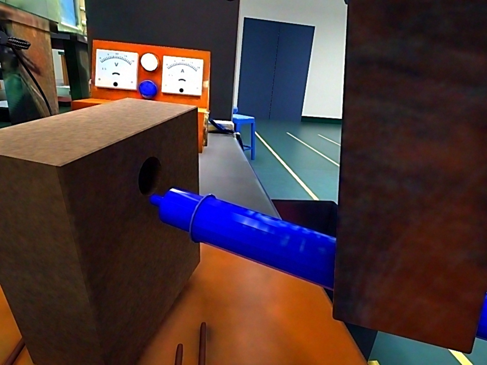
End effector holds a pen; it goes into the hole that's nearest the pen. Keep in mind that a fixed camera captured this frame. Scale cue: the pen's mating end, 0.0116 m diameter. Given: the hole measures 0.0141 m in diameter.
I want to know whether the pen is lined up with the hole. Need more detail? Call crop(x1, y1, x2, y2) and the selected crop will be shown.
crop(50, 110, 260, 320)
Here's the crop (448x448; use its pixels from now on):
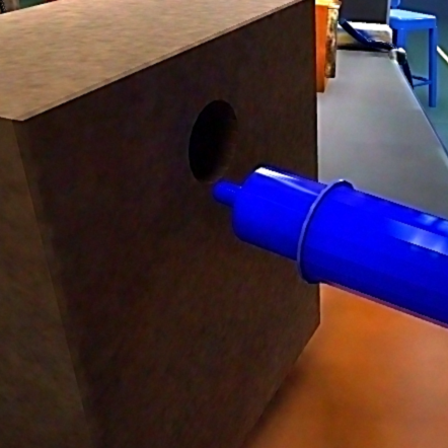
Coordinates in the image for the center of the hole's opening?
(214, 142)
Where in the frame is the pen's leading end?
(215, 189)
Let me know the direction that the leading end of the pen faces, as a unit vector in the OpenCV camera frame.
[-0.90, -0.25, 0.34]
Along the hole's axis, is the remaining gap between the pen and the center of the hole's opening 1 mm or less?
no
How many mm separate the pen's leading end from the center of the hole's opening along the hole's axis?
4.8 mm
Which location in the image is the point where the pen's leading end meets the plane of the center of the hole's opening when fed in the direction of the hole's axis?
(188, 183)
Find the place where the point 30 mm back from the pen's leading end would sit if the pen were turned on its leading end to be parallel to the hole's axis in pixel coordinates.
(400, 228)
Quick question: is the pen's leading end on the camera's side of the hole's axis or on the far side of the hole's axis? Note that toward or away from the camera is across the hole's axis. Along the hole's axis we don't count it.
camera's side
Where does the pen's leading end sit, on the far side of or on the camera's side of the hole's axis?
camera's side
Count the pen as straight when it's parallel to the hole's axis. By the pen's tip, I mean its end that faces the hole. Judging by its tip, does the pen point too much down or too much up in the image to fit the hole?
up
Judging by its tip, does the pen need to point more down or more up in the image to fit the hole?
down
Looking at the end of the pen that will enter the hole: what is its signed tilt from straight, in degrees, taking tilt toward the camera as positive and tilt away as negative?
-6°
